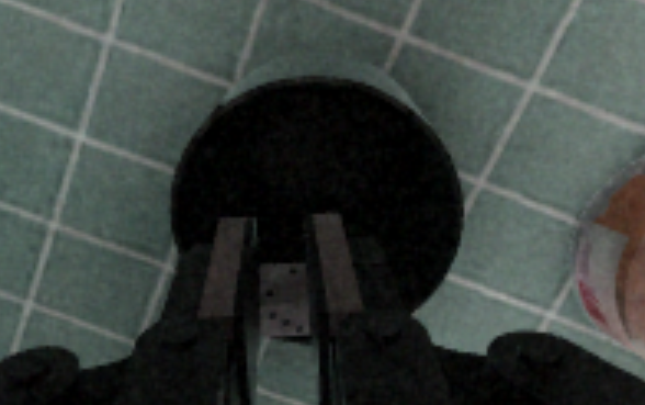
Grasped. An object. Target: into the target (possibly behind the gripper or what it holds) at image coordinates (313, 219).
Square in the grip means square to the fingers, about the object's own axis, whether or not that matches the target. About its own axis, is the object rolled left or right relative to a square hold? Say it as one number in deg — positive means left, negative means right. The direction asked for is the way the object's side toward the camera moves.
+4
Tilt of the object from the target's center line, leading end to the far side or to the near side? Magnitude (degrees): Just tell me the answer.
near side, 21°
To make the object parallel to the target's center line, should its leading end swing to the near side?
no
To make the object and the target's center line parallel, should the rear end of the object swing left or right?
left
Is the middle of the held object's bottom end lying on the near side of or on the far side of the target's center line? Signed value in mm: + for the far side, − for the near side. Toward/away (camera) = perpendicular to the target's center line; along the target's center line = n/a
-1
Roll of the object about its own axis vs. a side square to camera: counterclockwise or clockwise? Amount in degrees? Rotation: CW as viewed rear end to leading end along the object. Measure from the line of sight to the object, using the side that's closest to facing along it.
counterclockwise, 5°
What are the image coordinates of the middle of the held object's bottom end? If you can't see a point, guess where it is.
[284, 278]
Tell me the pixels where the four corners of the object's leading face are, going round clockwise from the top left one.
[254, 263], [308, 258], [312, 292], [261, 296]
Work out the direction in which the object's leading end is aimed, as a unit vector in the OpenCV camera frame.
[0.00, -0.64, 0.77]
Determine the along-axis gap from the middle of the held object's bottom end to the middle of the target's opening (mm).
34 mm
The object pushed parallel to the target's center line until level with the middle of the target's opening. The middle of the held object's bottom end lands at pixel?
[291, 214]
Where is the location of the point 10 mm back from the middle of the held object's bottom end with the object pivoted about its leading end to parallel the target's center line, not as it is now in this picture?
[281, 302]
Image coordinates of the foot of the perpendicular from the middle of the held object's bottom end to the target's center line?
[310, 284]
